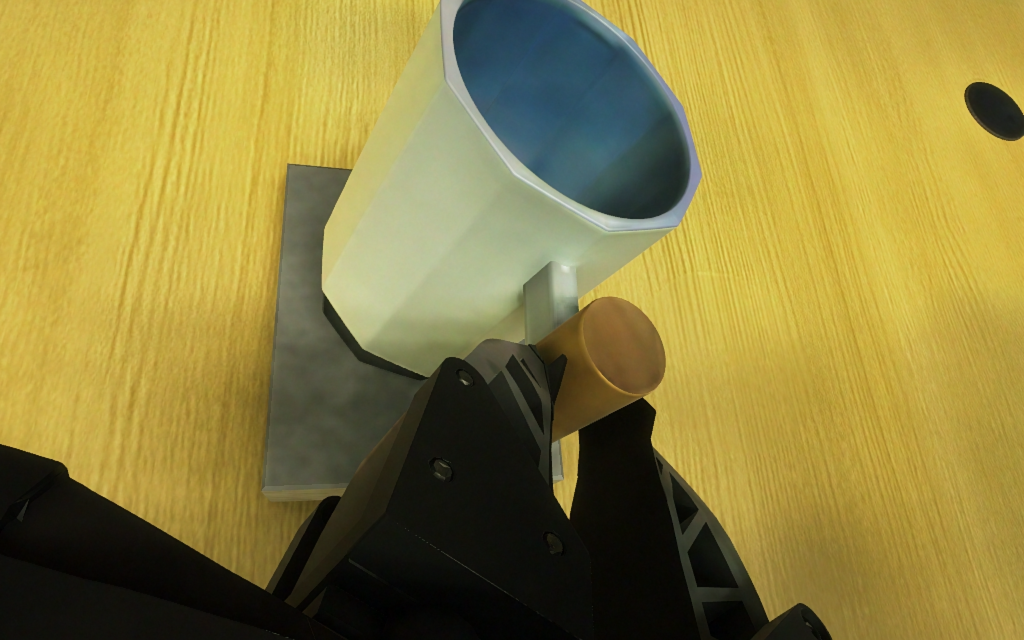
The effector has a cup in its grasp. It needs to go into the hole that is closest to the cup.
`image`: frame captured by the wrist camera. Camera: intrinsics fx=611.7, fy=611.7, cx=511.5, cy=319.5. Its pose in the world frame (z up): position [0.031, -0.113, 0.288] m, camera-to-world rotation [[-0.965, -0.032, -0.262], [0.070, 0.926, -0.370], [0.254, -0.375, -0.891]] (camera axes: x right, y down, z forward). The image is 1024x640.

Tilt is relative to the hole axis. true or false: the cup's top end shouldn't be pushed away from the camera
true

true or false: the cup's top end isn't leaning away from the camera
false

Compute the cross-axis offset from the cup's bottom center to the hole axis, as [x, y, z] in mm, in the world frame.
[-2.9, -13.4, 0.0]

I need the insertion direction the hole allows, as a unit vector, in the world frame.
[0.00, 0.00, -1.00]

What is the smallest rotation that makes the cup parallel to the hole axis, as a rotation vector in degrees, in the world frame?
[-4, 16, 0]

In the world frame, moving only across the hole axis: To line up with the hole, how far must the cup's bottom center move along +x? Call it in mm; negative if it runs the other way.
-3

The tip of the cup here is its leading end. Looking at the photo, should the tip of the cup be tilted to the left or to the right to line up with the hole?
To the right.

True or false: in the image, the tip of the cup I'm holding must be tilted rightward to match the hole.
True

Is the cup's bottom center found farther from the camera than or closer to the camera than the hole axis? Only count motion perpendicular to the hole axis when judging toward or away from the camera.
closer

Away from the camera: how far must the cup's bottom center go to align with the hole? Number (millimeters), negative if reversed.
14

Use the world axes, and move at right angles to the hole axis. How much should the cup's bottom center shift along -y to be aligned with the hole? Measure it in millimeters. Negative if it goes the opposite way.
13
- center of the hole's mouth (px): (419, 288)
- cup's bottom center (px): (424, 278)
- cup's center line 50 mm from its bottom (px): (485, 207)
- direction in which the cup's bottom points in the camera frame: [-0.51, 0.41, 0.76]
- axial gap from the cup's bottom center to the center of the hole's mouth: 37 mm
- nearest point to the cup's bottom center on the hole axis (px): (430, 248)
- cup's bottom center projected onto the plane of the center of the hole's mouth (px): (413, 315)
